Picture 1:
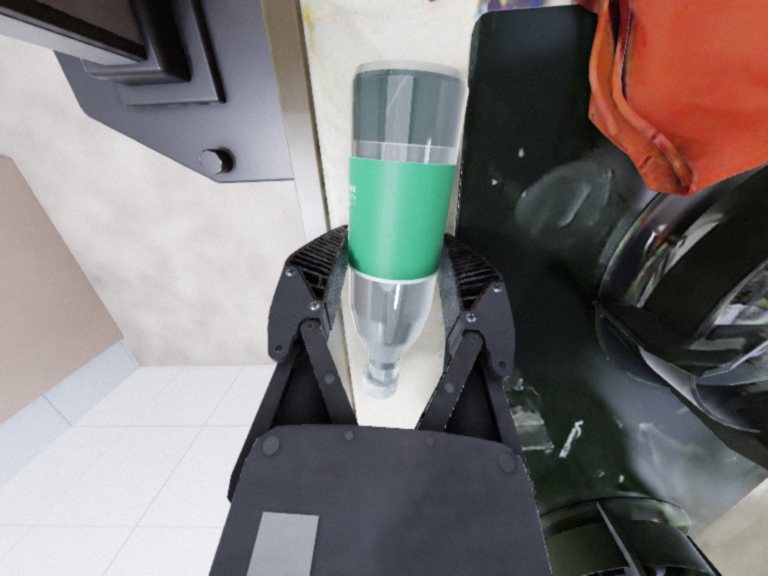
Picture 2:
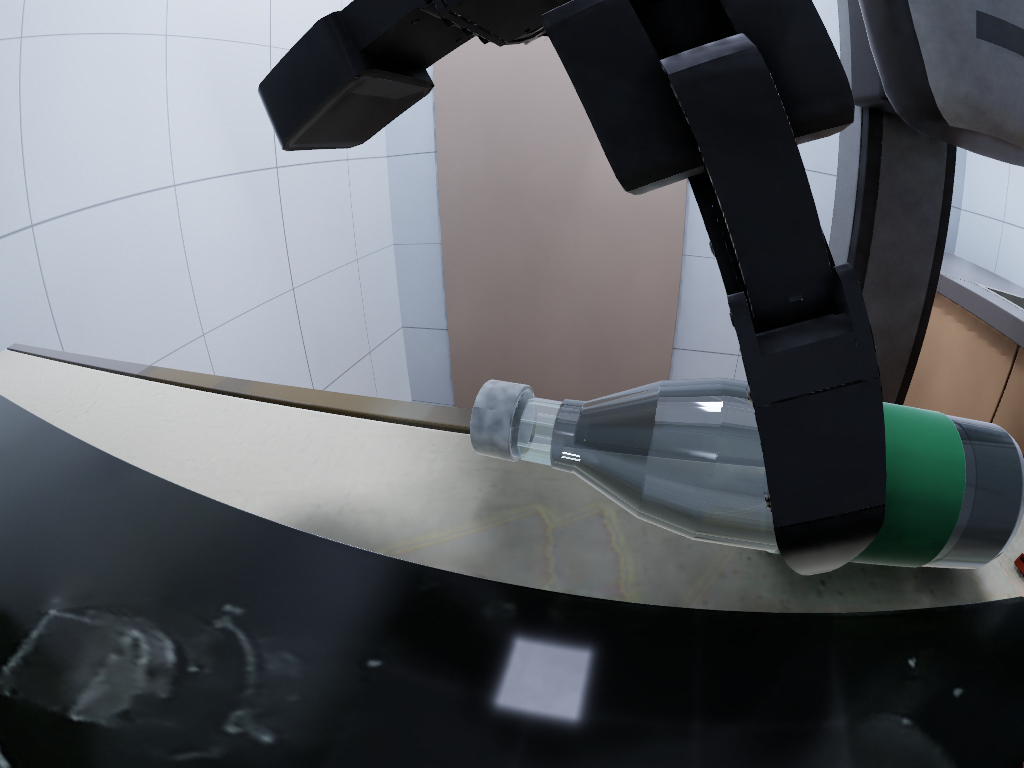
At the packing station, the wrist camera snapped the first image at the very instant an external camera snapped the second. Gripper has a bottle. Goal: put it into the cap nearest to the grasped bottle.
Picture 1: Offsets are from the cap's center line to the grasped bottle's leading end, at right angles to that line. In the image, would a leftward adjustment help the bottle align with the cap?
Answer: Yes

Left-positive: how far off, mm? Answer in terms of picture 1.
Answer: -2 mm
